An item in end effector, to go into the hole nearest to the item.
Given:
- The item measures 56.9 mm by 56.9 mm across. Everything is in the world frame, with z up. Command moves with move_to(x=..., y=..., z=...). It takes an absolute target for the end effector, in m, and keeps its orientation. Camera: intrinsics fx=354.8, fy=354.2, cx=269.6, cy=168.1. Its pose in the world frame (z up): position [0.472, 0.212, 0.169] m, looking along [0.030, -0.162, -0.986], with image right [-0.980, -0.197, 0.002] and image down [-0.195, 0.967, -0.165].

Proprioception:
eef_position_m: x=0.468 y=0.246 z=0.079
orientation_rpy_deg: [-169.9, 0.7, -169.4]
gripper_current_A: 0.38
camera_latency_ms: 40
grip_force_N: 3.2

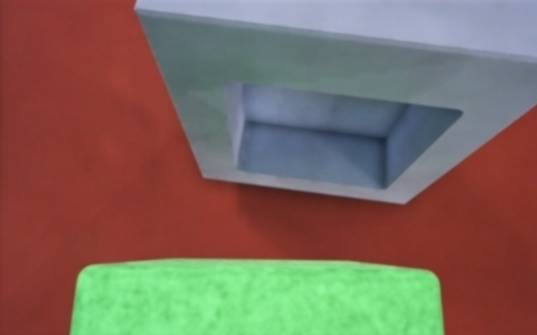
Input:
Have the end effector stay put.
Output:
move_to(x=0.468, y=0.246, z=0.079)

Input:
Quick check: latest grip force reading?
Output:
3.2 N

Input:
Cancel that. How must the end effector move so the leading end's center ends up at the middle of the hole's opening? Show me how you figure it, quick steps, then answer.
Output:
Now at x=0.468 y=0.246 z=0.079
Move by x=-0.012 y=-0.036 z=-0.023
x: 0.468 - 0.012 = 0.456
y: 0.246 - 0.036 = 0.210
z: 0.079 - 0.023 = 0.056
=> move_to(x=0.456, y=0.210, z=0.056)
